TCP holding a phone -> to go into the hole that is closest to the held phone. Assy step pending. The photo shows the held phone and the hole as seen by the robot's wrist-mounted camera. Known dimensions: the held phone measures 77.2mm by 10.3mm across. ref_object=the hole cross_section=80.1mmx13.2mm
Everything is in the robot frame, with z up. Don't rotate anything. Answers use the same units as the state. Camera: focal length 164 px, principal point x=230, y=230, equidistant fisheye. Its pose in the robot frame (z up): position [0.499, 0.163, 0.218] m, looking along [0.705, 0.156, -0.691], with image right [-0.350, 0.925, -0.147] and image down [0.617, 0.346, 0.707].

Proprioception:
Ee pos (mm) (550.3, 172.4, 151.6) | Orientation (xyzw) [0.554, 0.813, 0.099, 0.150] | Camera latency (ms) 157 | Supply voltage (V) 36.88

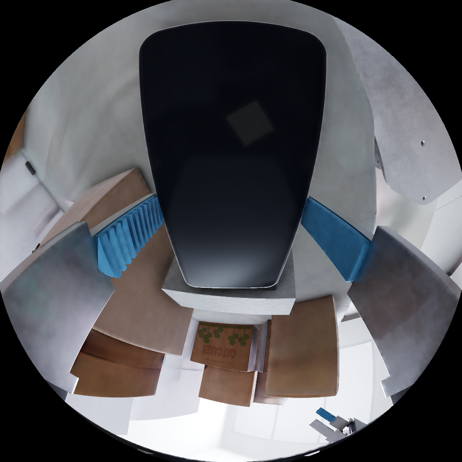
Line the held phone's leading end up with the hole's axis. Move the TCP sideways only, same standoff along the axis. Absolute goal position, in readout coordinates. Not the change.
(550.6, 172.0, 146.7)
